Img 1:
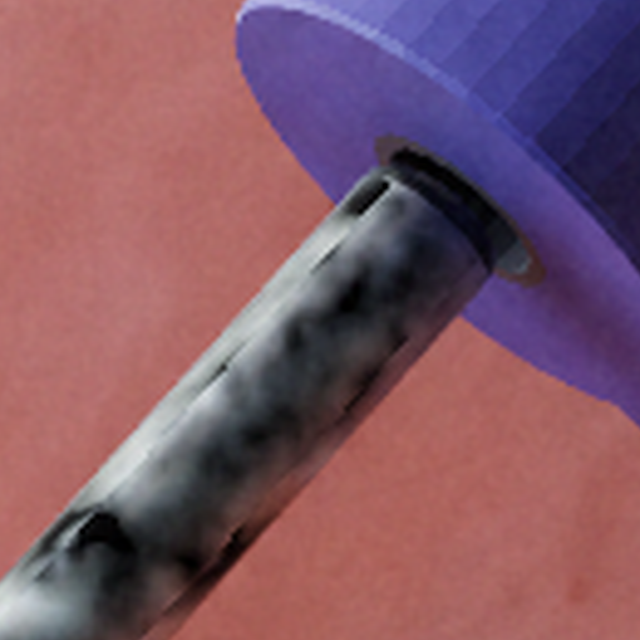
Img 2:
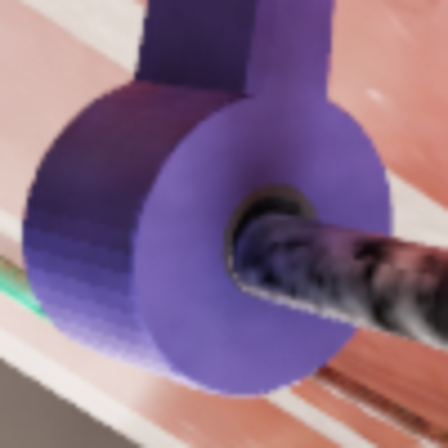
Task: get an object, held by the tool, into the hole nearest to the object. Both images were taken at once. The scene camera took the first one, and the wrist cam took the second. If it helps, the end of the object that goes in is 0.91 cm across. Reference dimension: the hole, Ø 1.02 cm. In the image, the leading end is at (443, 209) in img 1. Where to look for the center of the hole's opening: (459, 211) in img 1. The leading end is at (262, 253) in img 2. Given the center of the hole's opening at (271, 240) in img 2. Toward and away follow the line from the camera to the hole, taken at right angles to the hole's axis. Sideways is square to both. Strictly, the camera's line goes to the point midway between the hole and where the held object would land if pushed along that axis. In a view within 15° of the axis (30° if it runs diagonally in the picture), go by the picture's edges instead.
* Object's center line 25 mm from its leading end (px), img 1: (161, 524)
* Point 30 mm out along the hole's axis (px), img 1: (122, 590)
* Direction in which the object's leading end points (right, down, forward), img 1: [0.64, -0.71, 0.29]
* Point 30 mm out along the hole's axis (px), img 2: (433, 276)
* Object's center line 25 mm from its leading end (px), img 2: (393, 285)
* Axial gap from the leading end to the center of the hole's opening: 1.2 mm
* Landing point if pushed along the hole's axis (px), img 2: (256, 251)
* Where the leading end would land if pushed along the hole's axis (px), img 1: (456, 194)

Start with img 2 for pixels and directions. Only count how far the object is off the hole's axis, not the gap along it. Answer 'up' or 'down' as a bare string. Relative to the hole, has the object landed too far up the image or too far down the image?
down

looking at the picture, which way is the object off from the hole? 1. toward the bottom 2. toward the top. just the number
1

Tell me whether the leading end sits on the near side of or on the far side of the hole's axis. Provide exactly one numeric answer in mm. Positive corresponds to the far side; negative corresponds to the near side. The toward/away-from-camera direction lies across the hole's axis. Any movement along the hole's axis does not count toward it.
-1.6

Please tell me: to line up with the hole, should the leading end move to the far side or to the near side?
Far side
